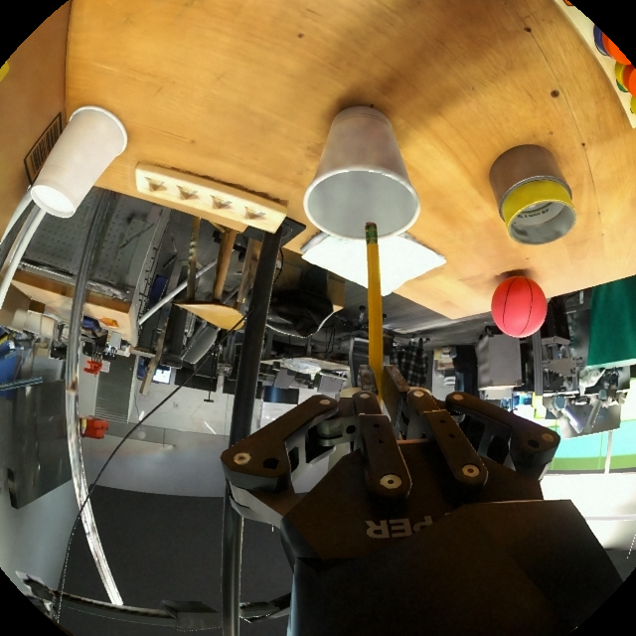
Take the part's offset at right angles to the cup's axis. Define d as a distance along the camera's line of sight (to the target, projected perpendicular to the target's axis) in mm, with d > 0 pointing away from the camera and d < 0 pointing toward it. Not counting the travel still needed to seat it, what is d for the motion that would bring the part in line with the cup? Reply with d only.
4.3

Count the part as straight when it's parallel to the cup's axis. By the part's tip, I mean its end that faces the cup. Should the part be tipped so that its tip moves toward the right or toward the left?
Its tip should move toward the right.

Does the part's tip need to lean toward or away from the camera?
It needs to lean away from the camera.

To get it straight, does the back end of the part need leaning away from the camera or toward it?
Toward the camera

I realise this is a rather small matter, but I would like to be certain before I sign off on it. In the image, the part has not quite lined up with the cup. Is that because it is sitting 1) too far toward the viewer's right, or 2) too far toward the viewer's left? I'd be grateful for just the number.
1

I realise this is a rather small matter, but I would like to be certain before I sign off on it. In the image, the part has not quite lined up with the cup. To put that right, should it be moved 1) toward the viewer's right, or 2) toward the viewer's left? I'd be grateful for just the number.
2
